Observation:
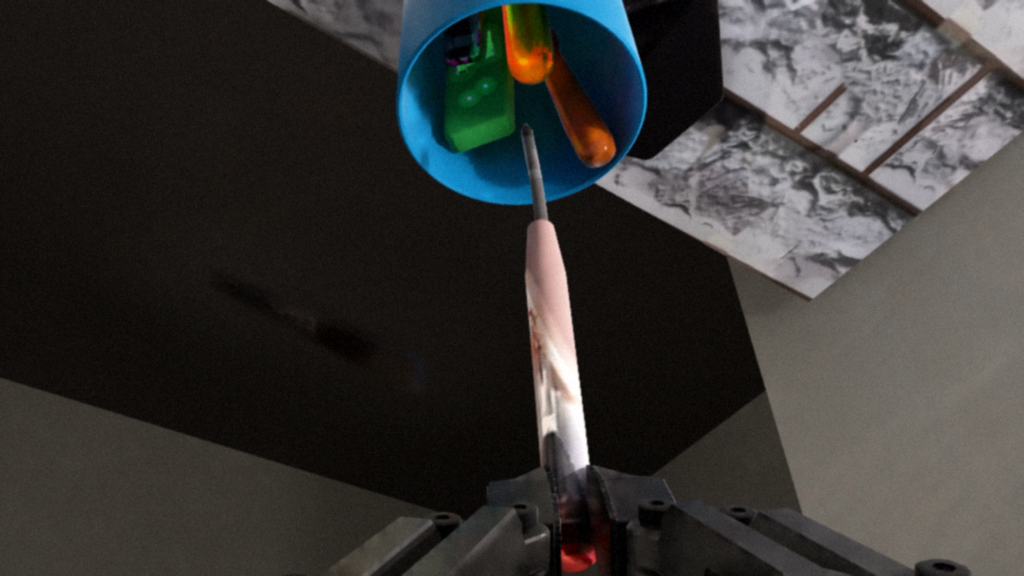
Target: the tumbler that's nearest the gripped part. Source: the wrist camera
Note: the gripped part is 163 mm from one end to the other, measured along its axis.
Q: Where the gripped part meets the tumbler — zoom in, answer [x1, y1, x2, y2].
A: [210, 0, 690, 480]
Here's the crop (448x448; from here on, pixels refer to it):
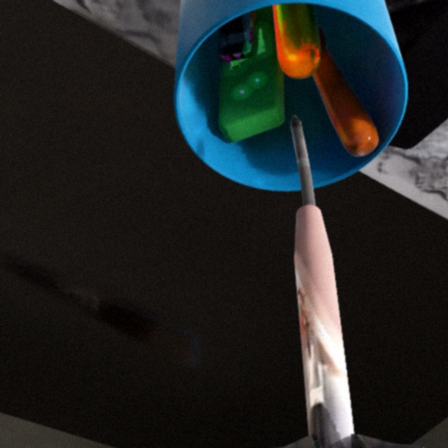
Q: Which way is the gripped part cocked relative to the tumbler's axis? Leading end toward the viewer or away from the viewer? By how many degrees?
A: 1 degree away
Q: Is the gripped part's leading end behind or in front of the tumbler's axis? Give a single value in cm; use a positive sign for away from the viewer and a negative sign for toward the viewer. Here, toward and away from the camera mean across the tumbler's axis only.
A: 0.4
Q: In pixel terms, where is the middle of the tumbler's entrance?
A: [291, 104]
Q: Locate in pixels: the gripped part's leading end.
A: [294, 116]
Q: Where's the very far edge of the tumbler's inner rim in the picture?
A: [300, 188]
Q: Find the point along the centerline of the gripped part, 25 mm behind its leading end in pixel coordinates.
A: [298, 159]
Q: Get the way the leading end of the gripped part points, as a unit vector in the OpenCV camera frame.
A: [-0.05, -0.71, 0.71]
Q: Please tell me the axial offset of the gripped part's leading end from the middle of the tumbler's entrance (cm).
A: 0.2
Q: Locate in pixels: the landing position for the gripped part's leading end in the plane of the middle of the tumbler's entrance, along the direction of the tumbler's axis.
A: [294, 113]
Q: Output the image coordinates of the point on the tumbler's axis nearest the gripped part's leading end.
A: [291, 107]
